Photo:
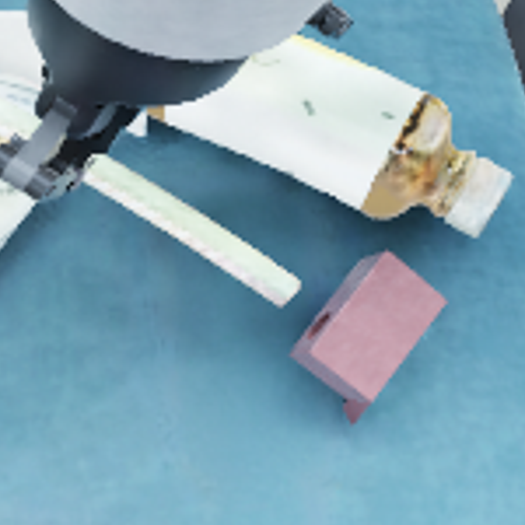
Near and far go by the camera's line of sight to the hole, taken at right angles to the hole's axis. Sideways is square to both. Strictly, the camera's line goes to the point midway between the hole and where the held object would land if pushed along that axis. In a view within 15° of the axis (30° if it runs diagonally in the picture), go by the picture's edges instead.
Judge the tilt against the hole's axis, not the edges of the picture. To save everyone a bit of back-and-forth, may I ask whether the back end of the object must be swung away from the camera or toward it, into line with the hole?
Toward
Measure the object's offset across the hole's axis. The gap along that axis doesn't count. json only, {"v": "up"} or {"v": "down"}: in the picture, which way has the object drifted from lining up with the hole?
{"v": "up"}
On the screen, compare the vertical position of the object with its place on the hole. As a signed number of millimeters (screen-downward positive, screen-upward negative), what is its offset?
-3.9 mm
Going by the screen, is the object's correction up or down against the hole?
The correction is down on the screen.
